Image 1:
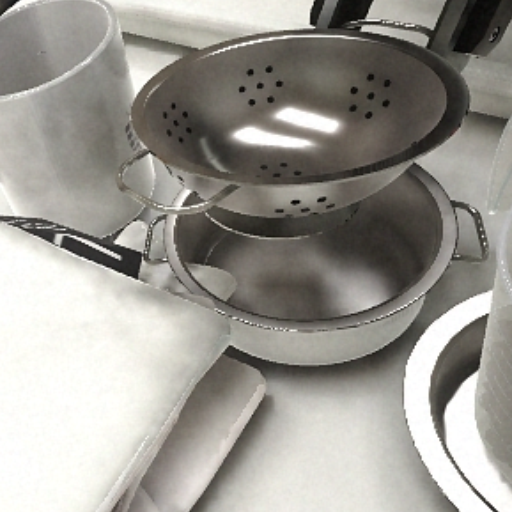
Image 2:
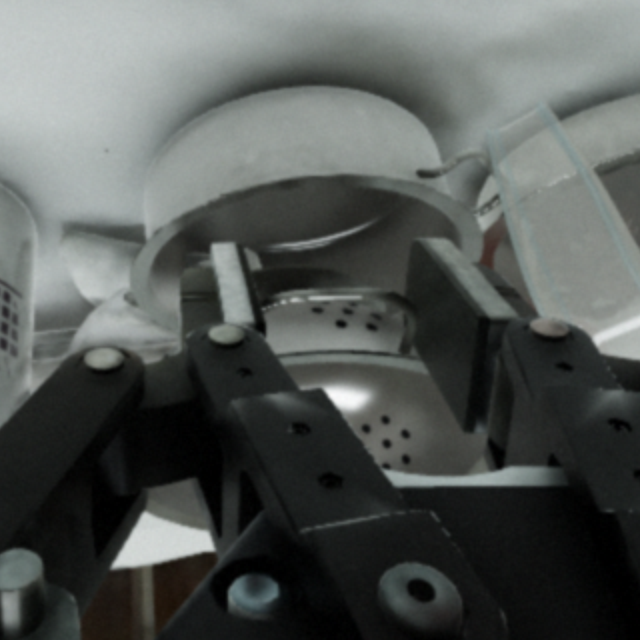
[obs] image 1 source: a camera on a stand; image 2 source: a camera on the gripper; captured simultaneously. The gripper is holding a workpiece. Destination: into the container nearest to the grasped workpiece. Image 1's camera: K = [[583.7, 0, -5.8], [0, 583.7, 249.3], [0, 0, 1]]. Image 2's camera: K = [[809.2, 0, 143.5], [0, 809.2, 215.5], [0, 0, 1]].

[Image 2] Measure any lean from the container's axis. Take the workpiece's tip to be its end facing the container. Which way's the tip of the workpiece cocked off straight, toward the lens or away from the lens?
Away

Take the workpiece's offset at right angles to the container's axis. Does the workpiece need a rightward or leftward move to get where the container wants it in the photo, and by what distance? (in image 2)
Rightward, 7 mm

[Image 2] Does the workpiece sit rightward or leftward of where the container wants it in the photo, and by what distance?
Leftward, 7 mm
